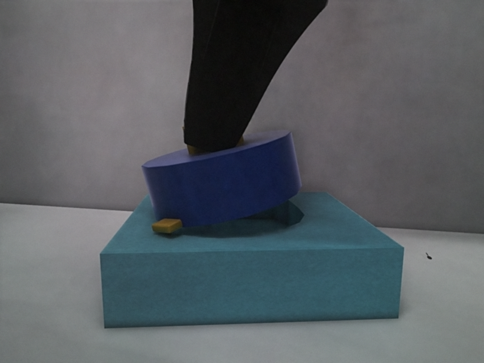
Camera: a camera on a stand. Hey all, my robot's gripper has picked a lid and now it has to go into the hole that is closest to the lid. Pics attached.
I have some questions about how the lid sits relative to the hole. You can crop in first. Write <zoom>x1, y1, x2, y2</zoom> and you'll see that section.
<zoom>80, 70, 360, 350</zoom>
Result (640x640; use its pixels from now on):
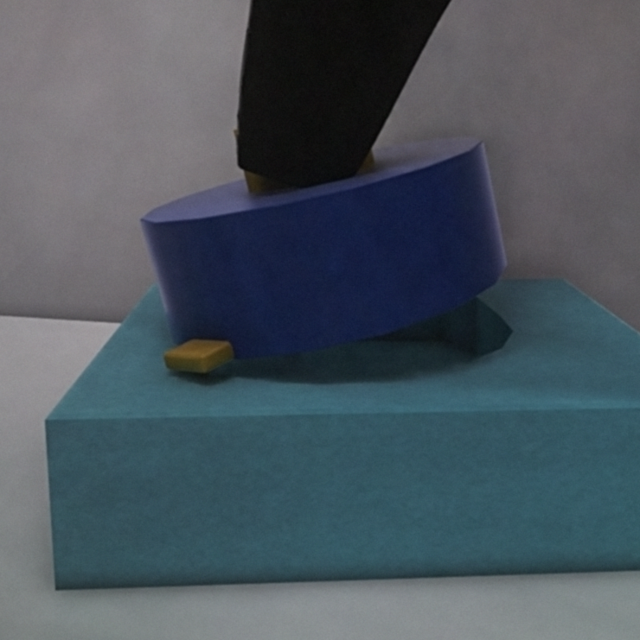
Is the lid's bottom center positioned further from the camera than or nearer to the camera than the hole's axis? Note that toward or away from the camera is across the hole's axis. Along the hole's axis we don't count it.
nearer
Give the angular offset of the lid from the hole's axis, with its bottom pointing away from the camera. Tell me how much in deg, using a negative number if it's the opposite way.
1
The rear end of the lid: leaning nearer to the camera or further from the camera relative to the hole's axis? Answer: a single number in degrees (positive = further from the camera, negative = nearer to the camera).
-1
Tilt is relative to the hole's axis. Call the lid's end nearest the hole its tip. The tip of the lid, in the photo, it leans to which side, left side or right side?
right
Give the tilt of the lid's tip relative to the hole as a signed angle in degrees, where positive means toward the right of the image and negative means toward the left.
+13°
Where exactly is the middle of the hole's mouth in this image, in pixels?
(347, 324)
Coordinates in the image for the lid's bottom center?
(340, 296)
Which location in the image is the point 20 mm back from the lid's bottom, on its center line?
(319, 206)
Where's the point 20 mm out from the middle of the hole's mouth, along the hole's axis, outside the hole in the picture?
(348, 236)
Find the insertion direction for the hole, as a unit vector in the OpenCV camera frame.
[-0.01, 0.98, 0.18]
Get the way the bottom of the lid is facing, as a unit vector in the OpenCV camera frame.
[0.22, 0.96, 0.20]
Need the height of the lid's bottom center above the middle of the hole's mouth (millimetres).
8.4 mm
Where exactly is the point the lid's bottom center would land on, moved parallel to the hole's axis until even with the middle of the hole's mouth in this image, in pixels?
(340, 334)
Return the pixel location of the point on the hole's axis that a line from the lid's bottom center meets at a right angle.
(347, 288)
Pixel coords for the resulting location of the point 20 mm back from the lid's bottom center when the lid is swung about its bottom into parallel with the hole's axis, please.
(340, 203)
